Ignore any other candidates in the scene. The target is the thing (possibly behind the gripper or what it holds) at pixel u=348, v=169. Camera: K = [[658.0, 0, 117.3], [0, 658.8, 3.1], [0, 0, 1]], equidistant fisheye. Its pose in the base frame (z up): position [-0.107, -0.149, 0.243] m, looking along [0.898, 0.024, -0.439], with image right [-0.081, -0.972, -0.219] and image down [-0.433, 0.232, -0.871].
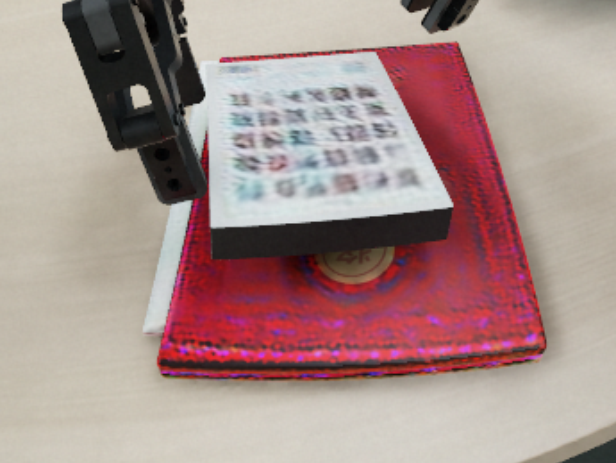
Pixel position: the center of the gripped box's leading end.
(311, 152)
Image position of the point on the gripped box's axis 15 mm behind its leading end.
(312, 126)
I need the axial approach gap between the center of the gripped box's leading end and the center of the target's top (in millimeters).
15.0 mm
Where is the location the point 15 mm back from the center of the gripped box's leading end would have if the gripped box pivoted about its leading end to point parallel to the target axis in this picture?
(309, 129)
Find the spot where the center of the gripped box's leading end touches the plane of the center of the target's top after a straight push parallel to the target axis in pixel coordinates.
(312, 175)
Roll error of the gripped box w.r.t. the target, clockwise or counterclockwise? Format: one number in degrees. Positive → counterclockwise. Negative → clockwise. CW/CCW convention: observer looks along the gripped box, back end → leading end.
9
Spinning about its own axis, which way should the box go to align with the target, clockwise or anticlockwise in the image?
It should go clockwise.
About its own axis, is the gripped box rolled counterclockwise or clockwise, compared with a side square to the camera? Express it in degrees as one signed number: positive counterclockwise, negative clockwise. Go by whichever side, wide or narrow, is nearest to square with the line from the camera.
10
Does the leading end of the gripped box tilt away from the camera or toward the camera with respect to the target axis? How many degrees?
Toward, 9 deg
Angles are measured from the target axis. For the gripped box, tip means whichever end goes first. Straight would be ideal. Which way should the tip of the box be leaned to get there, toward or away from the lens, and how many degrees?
Away from the lens, 9°
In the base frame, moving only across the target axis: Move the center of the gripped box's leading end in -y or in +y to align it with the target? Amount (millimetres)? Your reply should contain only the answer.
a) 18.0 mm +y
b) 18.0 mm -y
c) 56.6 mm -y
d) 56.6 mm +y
b
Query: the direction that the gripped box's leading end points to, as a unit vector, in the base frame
[-0.12, 0.12, -0.99]
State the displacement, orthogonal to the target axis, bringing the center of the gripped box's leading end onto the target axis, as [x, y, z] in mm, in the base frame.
[-3.4, -18.0, 0.0]
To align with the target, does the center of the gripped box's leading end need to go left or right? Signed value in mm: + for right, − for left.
18.1
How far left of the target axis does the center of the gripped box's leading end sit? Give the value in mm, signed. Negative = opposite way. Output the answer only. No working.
18.1
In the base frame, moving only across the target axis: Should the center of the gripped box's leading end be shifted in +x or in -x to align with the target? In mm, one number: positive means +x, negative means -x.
-3.4
